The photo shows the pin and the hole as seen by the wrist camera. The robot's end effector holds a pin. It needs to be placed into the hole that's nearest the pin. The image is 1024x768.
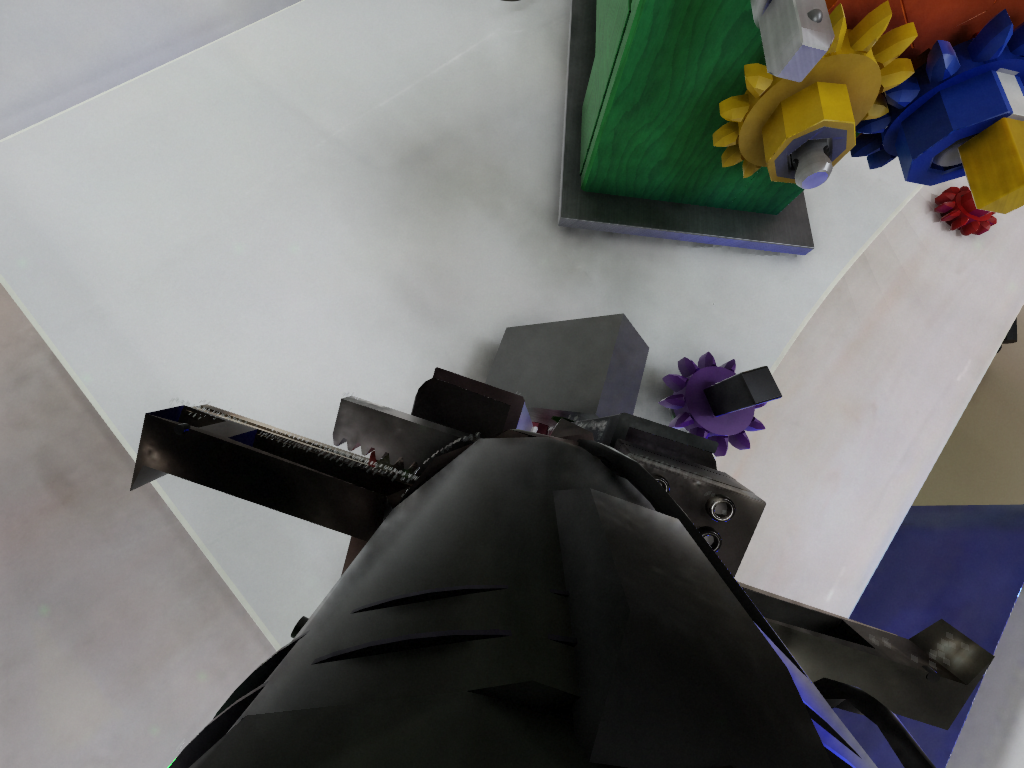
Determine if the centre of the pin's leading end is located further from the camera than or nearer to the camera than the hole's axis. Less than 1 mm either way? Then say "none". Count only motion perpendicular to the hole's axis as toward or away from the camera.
Further

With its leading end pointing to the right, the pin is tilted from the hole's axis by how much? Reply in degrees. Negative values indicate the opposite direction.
-1

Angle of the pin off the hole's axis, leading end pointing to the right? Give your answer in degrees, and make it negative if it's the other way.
-1

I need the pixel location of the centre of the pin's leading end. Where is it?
(542, 425)

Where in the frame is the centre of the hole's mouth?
(566, 422)

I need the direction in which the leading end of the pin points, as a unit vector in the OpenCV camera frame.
[0.31, -0.92, 0.24]

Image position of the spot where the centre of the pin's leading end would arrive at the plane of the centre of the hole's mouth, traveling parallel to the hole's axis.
(543, 421)
